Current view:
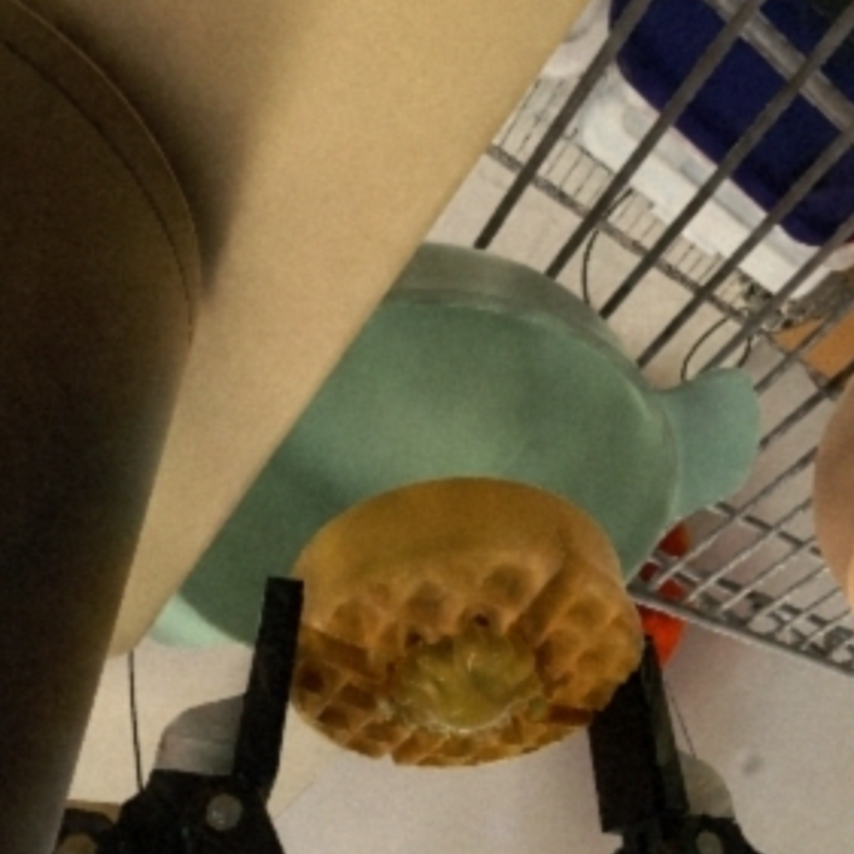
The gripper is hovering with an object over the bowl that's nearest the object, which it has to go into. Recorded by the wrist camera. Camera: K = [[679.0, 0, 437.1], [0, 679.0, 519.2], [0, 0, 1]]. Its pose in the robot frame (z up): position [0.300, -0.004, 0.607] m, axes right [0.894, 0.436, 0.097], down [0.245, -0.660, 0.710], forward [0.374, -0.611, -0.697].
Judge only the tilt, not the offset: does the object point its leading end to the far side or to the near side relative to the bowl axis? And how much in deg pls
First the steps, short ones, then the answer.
If it were straight, the object would be seen about 53° from end-on
It's seen about 49° from end-on
Its tail end leans 53 - 49 = 4° to the near side, so its leading end points to the far side
=> 4° to the far side

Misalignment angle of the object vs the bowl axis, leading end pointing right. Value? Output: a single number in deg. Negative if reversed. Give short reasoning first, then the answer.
Leading end at (454, 598)
30 mm back along its center line: (471, 716)
If it were straight, that would be at (472, 721)
The difference has a component of 0.1 px left
At about 5.21 px/mm, that's 0.1 / 5.21 = 0.0 mm
Its tail end leans asin(0.0 / 30) = 0° that way
=> 0

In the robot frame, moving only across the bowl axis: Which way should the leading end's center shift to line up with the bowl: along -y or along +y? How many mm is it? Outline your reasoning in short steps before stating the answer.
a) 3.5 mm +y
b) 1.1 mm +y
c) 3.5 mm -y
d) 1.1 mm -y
Move right ≈ -6.7 mm, along [0.86, 0.51, 0.00]
Move to the far side ≈ -8.1 mm, along [0.51, -0.86, 0.00]
y: -6.7 × 0.51 + -8.1 × -0.86 = 3.5 mm
=> a

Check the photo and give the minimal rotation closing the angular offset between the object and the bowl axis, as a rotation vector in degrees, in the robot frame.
[3, 2, 0]

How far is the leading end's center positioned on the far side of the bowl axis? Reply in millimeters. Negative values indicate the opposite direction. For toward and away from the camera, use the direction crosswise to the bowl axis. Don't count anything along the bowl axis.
8.1

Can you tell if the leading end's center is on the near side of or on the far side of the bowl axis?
Far side

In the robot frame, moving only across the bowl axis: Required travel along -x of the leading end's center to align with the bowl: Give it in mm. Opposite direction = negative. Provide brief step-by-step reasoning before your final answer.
Move right ≈ -6.7 mm, along [0.86, 0.51, 0.00]
Move to the far side ≈ -8.1 mm, along [0.51, -0.86, 0.00]
x: -6.7 × 0.86 + -8.1 × 0.51 = -9.9 mm
=> 9.9

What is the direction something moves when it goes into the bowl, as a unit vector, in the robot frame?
[0.00, 0.00, -1.00]
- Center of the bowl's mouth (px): (416, 537)
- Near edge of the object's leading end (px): (441, 470)
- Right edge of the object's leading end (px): (614, 578)
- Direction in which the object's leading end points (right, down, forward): [-0.09, -0.66, 0.75]

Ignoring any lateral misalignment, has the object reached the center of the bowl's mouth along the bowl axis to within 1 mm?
No
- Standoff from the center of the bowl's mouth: 12.5 mm
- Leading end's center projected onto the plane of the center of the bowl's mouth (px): (448, 556)
